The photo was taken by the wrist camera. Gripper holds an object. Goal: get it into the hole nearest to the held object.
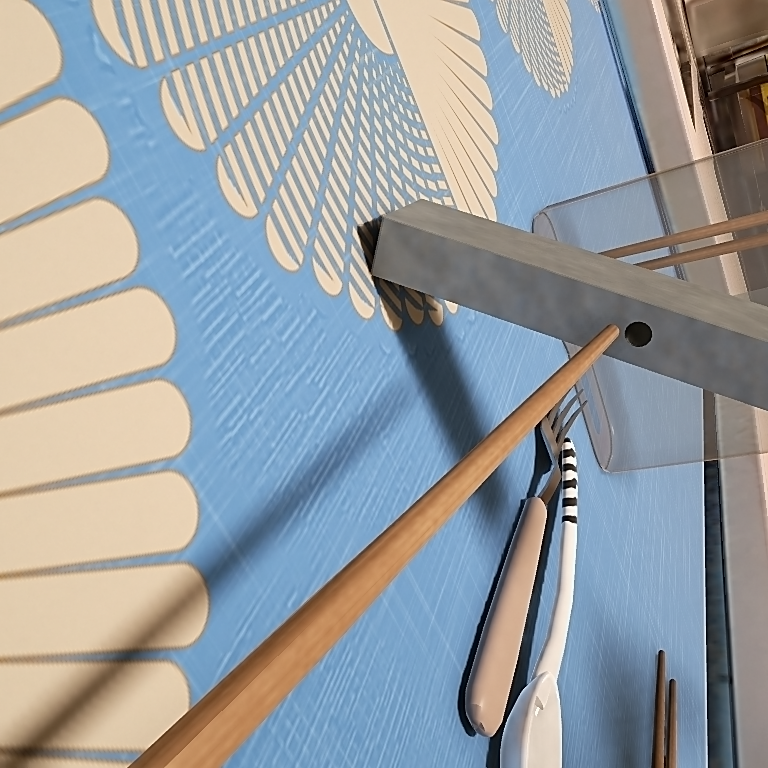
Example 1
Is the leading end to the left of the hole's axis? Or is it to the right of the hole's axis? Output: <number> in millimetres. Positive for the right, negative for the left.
-6

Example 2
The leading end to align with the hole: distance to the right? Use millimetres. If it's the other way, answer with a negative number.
6

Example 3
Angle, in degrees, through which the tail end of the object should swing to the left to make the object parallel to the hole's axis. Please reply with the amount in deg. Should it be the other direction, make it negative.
-9

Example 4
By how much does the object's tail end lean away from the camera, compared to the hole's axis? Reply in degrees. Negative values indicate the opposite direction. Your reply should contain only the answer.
6

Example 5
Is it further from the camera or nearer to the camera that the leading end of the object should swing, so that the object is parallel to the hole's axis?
further
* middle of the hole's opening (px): (638, 334)
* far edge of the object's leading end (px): (610, 336)
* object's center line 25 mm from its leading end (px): (577, 365)
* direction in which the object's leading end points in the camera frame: [0.54, -0.38, 0.76]
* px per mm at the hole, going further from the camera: 3.8

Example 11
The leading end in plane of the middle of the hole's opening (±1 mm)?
no
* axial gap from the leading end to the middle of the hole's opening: 4 mm
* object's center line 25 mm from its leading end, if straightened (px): (598, 362)
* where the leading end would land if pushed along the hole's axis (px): (615, 325)
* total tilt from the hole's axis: 11 degrees
